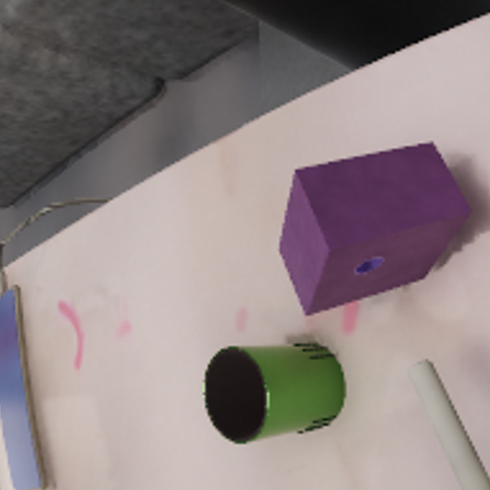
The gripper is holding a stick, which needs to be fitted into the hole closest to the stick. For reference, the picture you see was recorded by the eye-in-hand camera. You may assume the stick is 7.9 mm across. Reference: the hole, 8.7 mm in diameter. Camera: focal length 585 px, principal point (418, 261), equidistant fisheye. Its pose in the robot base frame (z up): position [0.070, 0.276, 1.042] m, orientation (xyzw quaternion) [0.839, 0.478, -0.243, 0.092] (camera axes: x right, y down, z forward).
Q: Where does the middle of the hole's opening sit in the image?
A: (369, 265)
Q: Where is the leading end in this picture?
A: (419, 366)
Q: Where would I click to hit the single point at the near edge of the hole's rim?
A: (366, 261)
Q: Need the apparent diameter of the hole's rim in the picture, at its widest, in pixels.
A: 29
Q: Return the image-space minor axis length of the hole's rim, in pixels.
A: 10
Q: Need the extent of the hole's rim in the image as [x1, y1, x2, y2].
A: [355, 258, 382, 273]
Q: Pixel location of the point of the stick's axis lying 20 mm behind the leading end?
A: (448, 426)
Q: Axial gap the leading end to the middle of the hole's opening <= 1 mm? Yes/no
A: No
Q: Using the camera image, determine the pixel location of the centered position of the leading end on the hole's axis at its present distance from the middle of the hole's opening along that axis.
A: (416, 366)
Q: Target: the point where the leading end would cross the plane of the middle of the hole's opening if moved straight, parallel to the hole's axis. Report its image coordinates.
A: (371, 266)
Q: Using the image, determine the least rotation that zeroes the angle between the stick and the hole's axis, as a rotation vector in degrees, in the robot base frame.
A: [0, 10, -5]
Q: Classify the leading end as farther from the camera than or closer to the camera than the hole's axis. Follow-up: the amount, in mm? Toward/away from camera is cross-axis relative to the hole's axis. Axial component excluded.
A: Hard to tell from this view: somewhere between 1 mm closer and 9 mm farther. A closer look or another angle would help.
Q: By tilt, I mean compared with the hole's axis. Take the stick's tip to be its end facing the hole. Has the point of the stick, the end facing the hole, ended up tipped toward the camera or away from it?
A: Away from it
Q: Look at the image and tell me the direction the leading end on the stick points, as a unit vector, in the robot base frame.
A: [-0.98, -0.09, -0.17]
